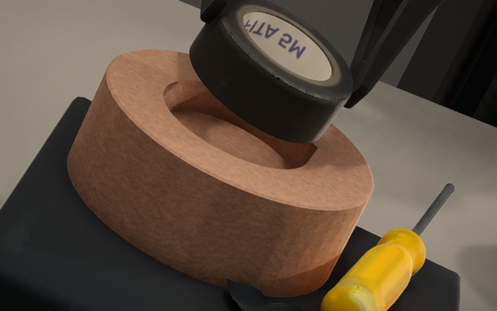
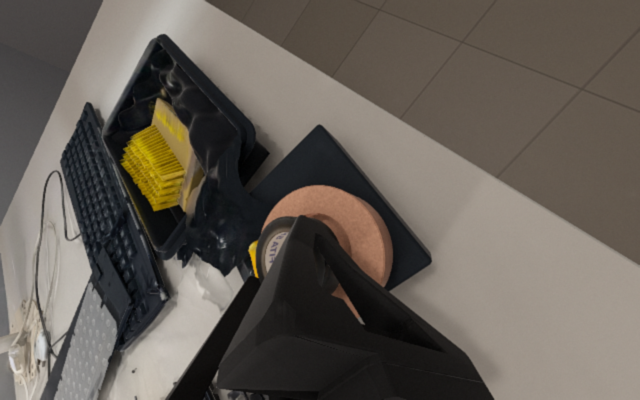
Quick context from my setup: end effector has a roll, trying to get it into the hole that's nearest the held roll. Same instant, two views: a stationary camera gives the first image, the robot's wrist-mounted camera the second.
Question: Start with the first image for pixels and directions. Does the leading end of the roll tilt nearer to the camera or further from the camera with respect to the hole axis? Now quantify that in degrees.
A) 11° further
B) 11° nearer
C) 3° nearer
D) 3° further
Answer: D
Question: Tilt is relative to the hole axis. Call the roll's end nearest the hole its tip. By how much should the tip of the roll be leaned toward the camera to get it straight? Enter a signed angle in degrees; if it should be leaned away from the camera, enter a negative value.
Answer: 3°
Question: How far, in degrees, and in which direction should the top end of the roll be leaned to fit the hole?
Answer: 9° to the left
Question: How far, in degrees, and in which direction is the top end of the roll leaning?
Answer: 9° to the right
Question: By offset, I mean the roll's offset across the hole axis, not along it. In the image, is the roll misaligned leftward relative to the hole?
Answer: No
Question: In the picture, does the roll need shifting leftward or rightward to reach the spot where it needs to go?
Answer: It needs shifting leftward.
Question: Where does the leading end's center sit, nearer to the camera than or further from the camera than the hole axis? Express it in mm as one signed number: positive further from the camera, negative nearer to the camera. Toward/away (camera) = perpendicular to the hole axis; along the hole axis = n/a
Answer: 3
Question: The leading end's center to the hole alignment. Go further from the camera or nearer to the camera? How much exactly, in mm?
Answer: nearer, 3 mm
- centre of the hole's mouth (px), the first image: x=242, y=125
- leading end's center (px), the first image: x=262, y=91
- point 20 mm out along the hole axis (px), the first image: x=269, y=69
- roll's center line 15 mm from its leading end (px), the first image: x=288, y=54
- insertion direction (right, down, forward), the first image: [-0.41, 0.83, 0.38]
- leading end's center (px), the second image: x=305, y=260
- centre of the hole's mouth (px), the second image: x=313, y=254
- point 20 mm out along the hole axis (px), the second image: x=297, y=257
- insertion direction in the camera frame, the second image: [0.42, 0.11, 0.90]
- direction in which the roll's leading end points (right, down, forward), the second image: [0.56, 0.06, 0.83]
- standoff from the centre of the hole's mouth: 12 mm
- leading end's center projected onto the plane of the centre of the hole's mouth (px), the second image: x=314, y=258
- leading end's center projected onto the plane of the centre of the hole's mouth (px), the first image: x=246, y=123
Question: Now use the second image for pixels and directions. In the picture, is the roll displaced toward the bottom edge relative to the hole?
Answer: Yes
